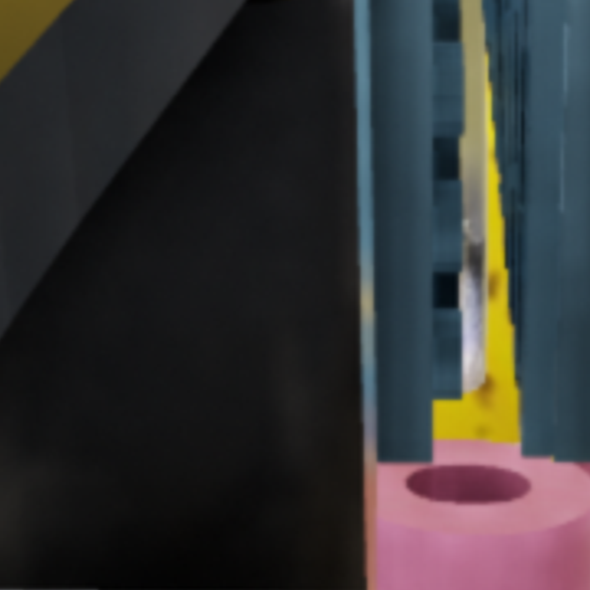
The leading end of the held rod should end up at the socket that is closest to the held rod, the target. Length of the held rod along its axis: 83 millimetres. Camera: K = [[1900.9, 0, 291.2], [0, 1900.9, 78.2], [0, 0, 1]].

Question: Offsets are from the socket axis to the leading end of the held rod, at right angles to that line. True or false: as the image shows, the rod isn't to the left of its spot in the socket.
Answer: False

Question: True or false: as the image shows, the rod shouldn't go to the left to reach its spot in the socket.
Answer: True

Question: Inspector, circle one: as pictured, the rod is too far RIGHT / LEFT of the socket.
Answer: Left

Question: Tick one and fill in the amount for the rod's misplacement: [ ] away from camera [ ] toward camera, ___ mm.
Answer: Toward camera, 3.8 mm

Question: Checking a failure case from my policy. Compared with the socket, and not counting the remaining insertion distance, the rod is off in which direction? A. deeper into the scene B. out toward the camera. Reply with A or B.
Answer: B

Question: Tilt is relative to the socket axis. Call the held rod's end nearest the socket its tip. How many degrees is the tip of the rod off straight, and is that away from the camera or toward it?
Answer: 16°, away from the camera

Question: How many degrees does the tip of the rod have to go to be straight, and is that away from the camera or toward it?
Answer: 16°, toward the camera

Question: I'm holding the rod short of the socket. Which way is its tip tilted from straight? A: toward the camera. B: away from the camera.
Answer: B
